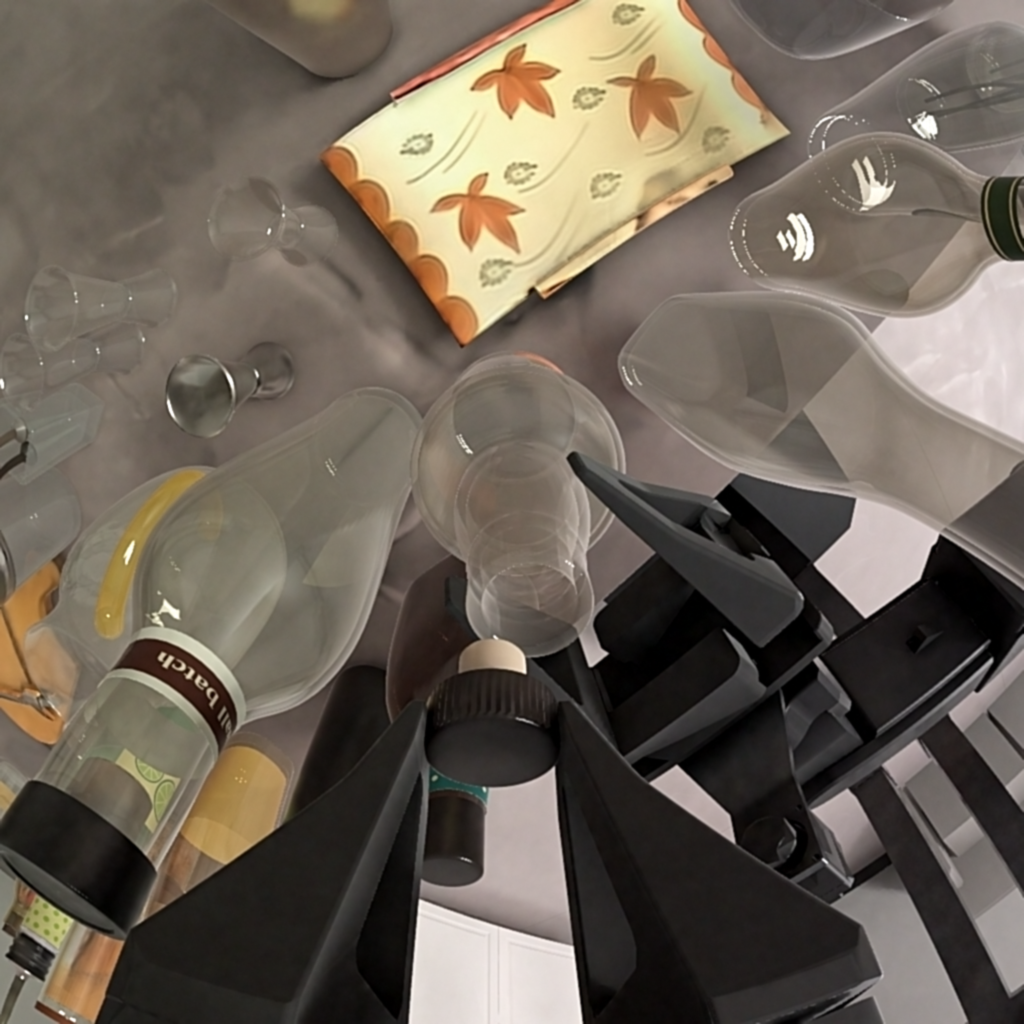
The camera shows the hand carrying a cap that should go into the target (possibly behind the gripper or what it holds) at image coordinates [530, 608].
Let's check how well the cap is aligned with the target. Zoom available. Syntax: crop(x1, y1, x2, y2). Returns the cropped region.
crop(340, 500, 660, 820)
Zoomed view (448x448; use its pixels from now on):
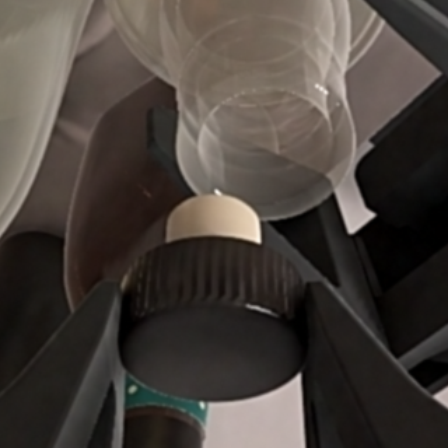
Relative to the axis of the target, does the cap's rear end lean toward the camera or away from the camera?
away
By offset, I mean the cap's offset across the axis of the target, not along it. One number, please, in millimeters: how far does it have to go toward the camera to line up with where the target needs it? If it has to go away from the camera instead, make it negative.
+11 mm
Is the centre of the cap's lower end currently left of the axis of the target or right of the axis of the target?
left
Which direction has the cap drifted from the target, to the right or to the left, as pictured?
It has drifted to the left.
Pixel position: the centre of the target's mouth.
(266, 151)
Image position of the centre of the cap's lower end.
(213, 222)
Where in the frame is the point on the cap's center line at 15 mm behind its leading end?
(213, 293)
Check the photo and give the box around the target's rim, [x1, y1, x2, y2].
[197, 90, 335, 205]
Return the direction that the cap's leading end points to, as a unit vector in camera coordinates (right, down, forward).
[-0.02, -0.52, 0.86]
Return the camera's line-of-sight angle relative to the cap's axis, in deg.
47
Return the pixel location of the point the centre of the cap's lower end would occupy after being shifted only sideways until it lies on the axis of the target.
(267, 167)
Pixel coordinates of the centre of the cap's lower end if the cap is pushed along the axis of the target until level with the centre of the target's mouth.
(213, 205)
